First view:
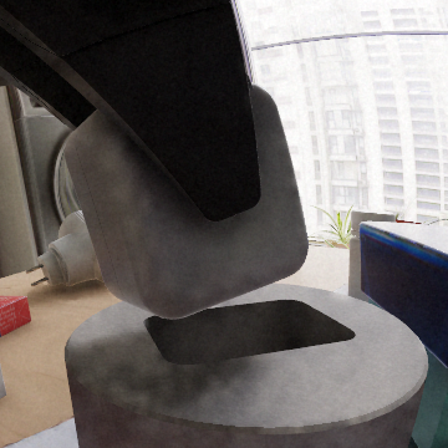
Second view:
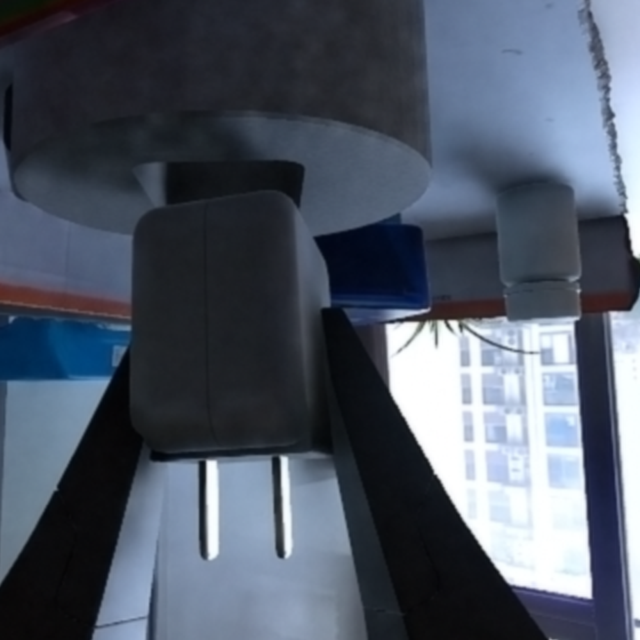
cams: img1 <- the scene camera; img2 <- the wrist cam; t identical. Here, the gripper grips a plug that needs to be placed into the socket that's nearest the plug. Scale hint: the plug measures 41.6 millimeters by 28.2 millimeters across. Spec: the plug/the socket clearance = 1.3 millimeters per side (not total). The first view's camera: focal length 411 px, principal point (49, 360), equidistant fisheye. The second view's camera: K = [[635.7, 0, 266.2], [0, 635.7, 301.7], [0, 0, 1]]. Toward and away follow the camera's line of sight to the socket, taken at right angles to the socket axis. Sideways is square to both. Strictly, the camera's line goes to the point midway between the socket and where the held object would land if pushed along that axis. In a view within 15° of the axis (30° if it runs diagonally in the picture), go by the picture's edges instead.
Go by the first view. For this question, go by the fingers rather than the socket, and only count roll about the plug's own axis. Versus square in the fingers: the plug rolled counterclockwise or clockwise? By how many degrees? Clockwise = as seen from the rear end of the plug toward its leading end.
15° counterclockwise
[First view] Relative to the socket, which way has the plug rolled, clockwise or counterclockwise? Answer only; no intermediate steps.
Counterclockwise
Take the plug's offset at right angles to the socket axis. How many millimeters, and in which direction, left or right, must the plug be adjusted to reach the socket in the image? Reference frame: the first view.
7.7 mm, right
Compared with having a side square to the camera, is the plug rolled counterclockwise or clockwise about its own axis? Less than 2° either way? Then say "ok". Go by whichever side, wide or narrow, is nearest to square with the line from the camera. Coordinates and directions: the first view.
Counterclockwise
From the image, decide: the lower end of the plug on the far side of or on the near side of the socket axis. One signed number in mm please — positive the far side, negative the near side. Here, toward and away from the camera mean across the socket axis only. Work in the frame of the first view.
0.3
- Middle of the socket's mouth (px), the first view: (246, 325)
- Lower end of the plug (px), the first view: (212, 288)
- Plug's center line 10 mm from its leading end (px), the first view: (202, 244)
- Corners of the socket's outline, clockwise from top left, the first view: (139, 317), (295, 297), (364, 337), (169, 368)
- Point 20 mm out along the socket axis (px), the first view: (244, 235)
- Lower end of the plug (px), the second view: (240, 230)
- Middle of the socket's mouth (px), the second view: (225, 198)
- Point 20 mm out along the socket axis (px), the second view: (226, 295)
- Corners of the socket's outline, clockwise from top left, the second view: (126, 163), (306, 159), (297, 224), (168, 226)
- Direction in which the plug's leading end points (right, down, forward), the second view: [-0.04, -0.96, 0.28]
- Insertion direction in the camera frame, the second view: [-0.02, -0.99, 0.13]
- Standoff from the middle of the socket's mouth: 8.4 mm
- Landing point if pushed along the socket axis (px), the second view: (239, 187)
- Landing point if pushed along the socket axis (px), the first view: (213, 325)
